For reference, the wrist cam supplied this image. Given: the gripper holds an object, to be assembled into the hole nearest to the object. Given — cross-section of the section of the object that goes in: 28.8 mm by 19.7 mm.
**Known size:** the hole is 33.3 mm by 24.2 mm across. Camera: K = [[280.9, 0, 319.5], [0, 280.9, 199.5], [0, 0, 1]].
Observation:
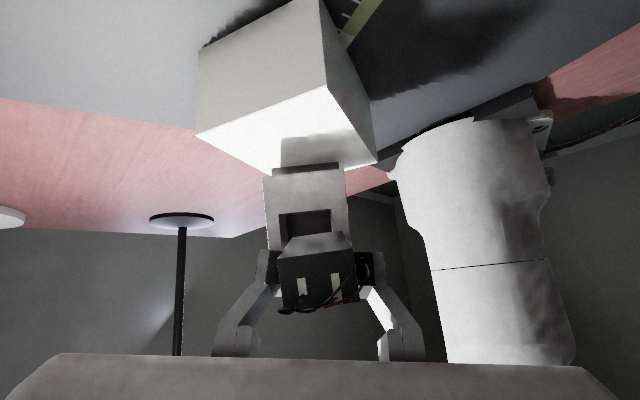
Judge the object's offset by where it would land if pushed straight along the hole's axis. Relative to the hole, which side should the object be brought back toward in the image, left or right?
Left
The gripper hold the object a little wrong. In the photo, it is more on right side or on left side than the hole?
Right side
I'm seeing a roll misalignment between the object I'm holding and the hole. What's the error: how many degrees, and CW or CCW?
2° CCW
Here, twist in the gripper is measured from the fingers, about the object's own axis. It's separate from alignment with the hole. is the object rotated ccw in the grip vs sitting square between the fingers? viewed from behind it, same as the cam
yes
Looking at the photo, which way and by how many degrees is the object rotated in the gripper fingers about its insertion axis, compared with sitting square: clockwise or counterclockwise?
counterclockwise, 9°
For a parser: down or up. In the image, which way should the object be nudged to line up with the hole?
up
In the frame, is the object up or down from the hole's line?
It's down from the line in the frame.
